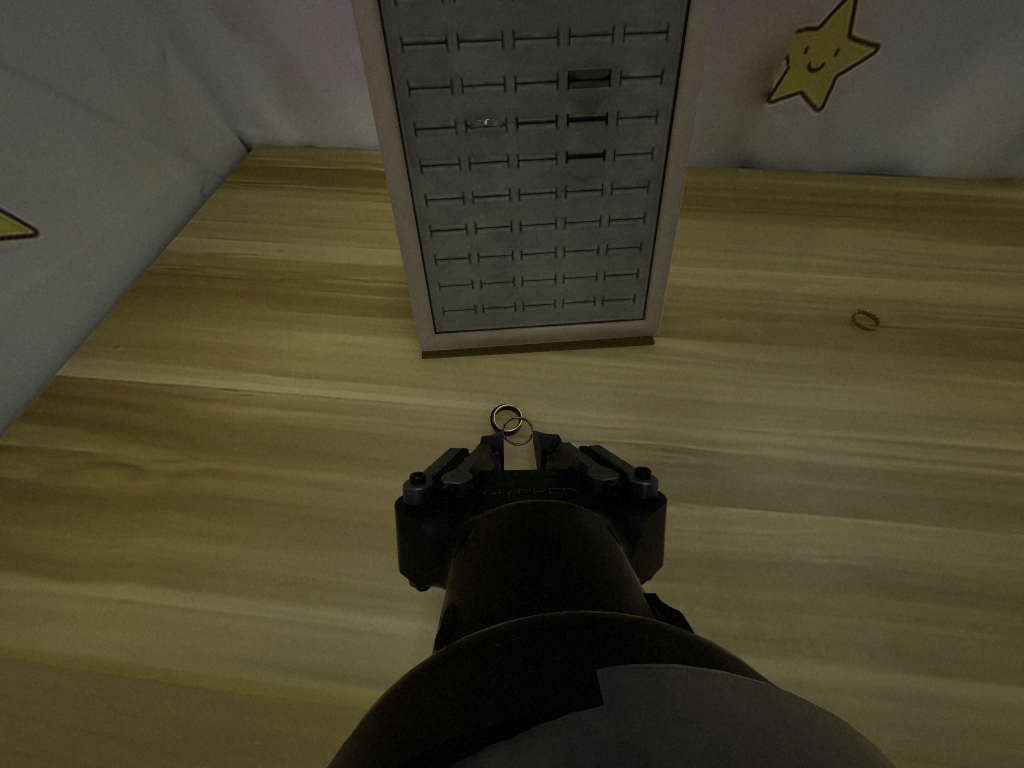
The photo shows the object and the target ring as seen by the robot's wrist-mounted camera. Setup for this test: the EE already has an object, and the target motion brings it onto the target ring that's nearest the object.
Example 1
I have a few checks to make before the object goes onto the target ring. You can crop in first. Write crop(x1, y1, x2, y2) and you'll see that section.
crop(440, 390, 570, 520)
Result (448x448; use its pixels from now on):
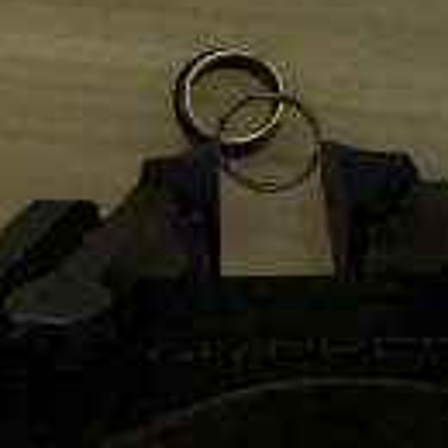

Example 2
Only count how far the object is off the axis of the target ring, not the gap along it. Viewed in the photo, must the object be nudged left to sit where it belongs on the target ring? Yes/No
Yes

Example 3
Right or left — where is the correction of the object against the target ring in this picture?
Left

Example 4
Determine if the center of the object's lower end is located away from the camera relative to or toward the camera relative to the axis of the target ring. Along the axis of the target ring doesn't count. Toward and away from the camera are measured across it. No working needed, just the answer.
Toward

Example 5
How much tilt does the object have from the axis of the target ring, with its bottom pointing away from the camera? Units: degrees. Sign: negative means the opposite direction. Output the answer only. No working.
-3

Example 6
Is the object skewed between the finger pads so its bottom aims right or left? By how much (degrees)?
Hard to tell from this view: somewhere between 17° left and 48° right. I'd look again from closer, or from another side.

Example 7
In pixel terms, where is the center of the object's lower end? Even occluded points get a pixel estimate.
(268, 143)

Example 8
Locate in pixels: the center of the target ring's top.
(234, 93)

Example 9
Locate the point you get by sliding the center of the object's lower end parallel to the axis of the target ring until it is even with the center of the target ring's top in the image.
(267, 157)
